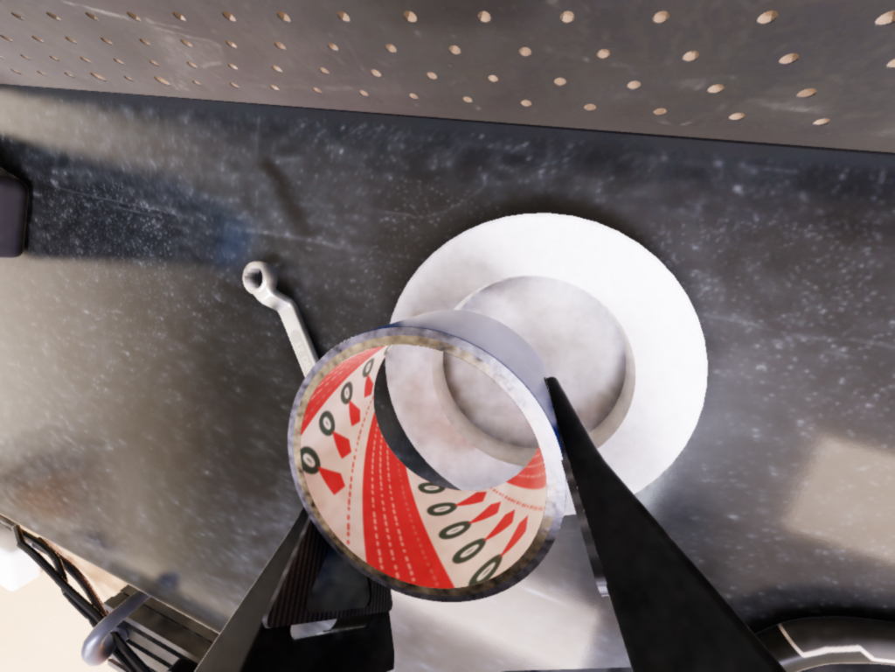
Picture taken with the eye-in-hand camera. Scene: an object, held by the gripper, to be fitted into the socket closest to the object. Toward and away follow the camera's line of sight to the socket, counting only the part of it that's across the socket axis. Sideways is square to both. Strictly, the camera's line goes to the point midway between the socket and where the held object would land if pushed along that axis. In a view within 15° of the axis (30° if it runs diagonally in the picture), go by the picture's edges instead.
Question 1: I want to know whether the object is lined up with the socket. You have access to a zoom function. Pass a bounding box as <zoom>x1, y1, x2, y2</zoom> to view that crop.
<zoom>260, 140, 740, 620</zoom>
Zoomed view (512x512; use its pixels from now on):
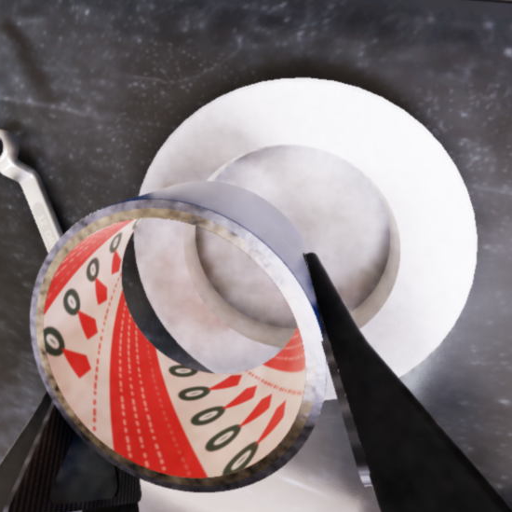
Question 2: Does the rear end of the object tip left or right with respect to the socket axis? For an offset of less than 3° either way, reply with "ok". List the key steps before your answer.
Leading end at [206, 287]
30 mm back along its center line: [182, 322]
If it were straight, that would be at [181, 323]
The difference has a component of 0.5 px right
At about 3.19 px/mm, that's 0.5 / 3.19 = 0.2 mm
Its rear end leans asin(0.2 / 30) = 0° that way
Final answer: ok
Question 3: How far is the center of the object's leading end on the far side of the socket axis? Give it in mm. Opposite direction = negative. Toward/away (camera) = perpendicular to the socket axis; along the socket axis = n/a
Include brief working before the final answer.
Leading end at [206, 287], socket at [283, 251]
Gap along the axis ≈ 13.8 mm
Pushed straight in, it lands at [215, 274]
Its miss has a component of 51.8 px to the far side
Scale that way ≈ 2.27 px/mm
Offset = 51.8 / 2.27 = 22.8 mm
Final answer: 22.8
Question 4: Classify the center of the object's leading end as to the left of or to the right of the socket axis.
Left
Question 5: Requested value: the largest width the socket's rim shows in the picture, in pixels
218 px
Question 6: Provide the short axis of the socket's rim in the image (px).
202 px
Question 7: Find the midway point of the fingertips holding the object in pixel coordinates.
[196, 296]
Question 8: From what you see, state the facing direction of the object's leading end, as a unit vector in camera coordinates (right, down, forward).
[0.27, -0.17, 0.95]
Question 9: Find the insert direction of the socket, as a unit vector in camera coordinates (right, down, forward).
[0.28, -0.17, 0.95]
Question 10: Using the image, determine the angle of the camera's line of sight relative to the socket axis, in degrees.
17°
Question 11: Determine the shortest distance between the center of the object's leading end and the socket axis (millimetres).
31.0 mm
